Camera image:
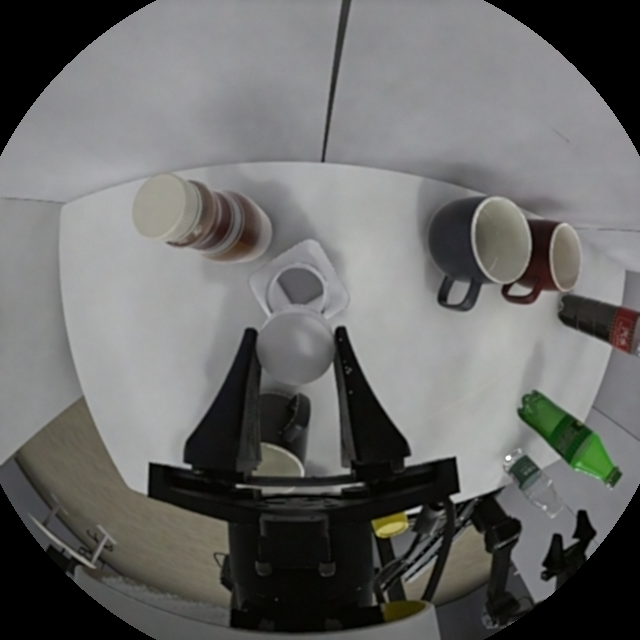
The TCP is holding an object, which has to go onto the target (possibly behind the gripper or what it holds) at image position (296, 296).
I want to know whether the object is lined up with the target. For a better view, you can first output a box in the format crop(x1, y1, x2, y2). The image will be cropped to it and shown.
crop(210, 210, 420, 420)
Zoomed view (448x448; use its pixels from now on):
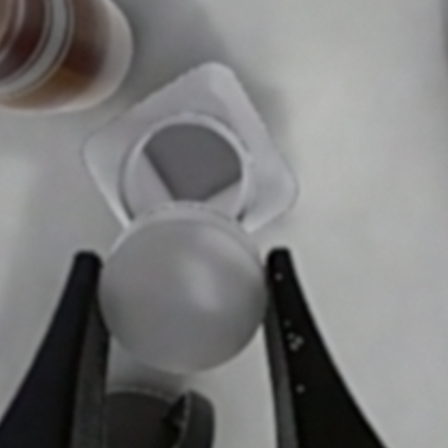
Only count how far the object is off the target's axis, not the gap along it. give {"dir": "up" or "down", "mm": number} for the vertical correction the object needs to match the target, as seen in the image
{"dir": "up", "mm": 24.4}
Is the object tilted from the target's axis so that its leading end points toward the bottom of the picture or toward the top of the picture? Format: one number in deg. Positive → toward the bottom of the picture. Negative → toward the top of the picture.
-1
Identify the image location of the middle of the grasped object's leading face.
x=185, y=277
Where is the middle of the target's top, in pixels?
x=185, y=184
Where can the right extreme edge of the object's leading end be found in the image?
x=263, y=276
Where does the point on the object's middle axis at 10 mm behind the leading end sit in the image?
x=183, y=291
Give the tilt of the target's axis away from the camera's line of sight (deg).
9°
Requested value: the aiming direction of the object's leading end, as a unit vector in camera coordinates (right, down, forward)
[-0.04, -0.27, 0.96]
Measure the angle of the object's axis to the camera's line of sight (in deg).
21°
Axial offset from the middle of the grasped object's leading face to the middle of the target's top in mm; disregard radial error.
Can't tell exactly from nearly end-on: about 0 to 11 mm. A side view would help.
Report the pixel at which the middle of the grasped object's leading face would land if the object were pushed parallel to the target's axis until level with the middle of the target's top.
x=186, y=272
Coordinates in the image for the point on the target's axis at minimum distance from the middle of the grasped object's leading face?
x=184, y=186
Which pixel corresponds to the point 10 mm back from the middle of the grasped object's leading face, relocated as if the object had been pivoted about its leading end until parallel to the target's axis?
x=183, y=290
